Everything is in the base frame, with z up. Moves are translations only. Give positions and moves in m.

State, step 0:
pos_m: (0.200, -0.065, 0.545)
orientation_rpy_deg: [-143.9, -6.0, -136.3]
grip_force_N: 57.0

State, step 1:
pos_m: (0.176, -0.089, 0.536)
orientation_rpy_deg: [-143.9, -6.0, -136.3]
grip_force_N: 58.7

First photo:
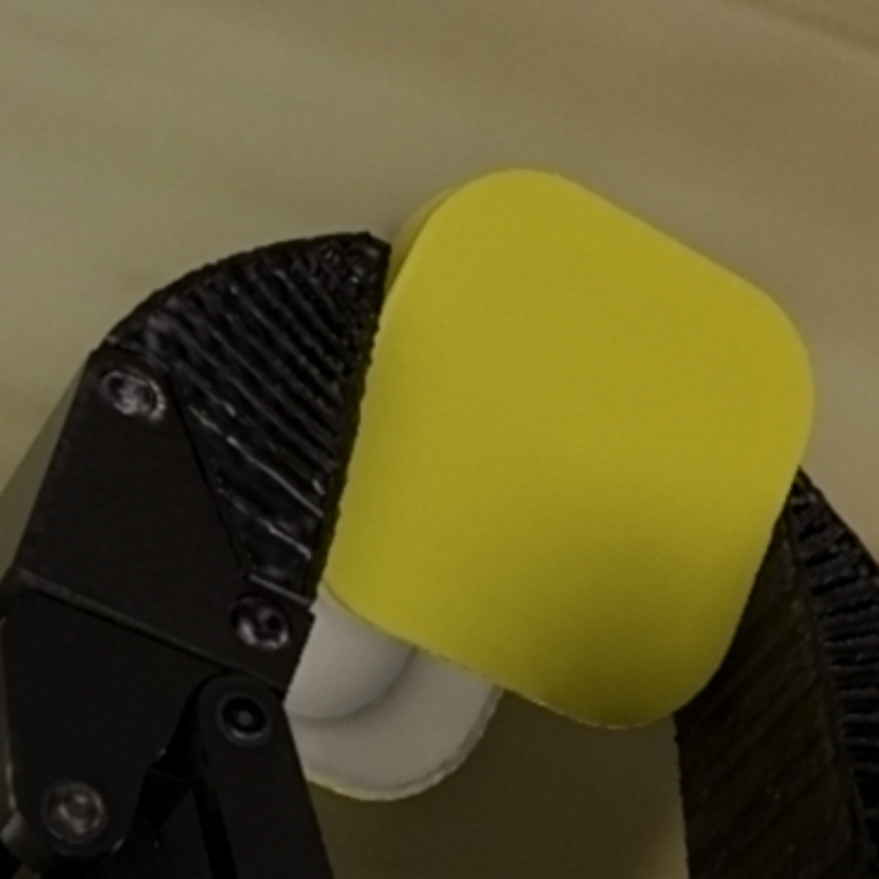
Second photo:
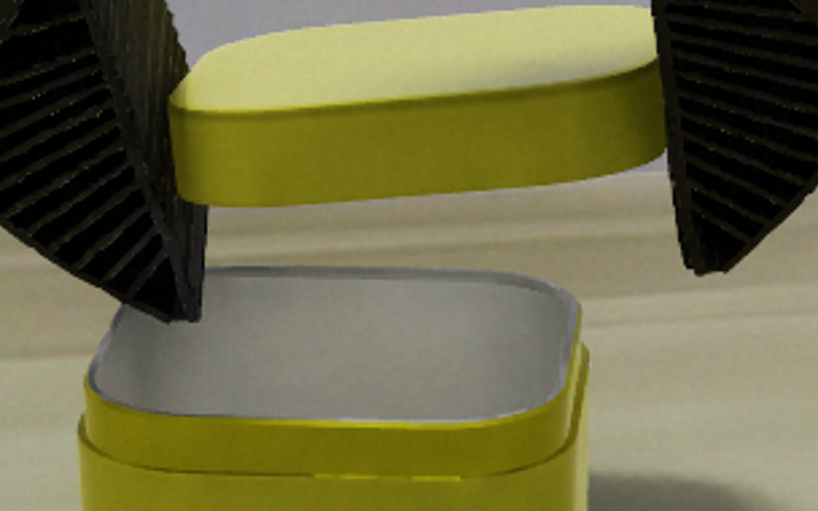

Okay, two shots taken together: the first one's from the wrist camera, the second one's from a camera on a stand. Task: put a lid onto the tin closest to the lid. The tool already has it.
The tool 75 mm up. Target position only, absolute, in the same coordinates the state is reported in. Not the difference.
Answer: (0.176, -0.089, 0.611)
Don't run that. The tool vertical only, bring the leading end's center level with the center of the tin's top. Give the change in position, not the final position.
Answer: (0.000, 0.000, -0.016)
